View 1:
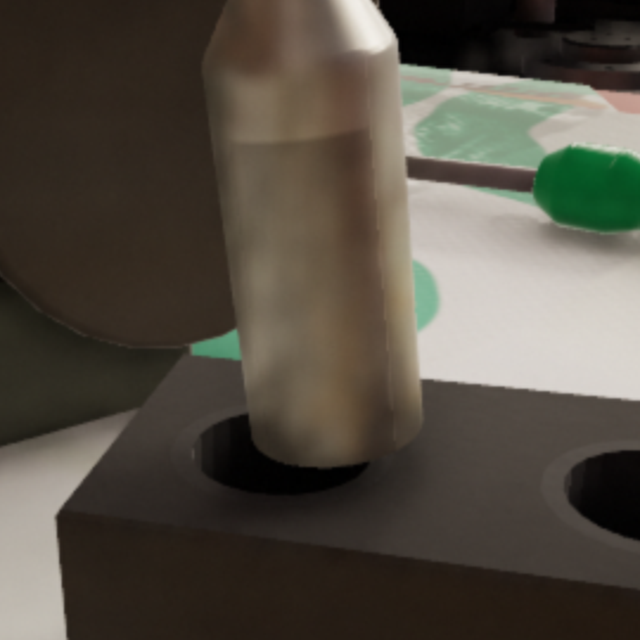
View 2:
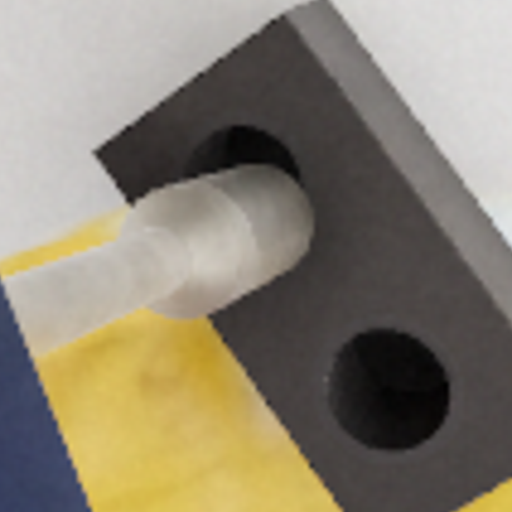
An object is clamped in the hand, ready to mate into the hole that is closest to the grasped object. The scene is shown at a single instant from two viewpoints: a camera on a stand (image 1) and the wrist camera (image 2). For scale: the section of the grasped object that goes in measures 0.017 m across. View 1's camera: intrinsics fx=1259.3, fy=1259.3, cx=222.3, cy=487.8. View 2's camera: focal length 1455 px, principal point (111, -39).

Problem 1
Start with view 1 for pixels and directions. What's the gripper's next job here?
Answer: Swing the object's back end 7° right, pivoting on its leading end. Shift the object 5.4 mm left and 1.2 mm away from the camera. Then push it straight in.
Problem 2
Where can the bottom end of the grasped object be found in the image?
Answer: (337, 430)
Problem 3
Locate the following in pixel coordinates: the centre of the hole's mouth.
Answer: (281, 449)
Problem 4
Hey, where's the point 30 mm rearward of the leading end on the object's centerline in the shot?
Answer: (305, 122)
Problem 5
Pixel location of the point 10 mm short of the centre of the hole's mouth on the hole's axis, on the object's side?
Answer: (282, 358)
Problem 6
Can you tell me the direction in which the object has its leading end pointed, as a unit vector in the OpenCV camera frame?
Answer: [0.13, 0.87, 0.47]
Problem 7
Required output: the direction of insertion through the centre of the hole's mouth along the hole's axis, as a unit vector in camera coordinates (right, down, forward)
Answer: [0.02, 0.87, 0.49]
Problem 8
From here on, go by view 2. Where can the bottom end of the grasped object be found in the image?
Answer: (259, 219)
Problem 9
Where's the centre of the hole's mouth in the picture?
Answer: (241, 185)
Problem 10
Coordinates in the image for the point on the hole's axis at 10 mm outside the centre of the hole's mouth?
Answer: (226, 198)
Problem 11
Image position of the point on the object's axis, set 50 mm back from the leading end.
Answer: (134, 272)
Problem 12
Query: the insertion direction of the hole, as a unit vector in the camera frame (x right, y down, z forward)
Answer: [0.31, -0.05, 0.95]
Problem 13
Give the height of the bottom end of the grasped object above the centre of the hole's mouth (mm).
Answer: 2.9 mm
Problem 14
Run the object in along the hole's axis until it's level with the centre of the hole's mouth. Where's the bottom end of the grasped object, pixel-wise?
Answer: (263, 215)
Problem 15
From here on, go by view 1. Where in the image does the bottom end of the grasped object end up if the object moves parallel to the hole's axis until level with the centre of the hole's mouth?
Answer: (336, 456)
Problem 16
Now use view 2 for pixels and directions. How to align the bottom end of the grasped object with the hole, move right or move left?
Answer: left
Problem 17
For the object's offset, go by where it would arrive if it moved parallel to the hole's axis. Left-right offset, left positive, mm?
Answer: -3.3 mm
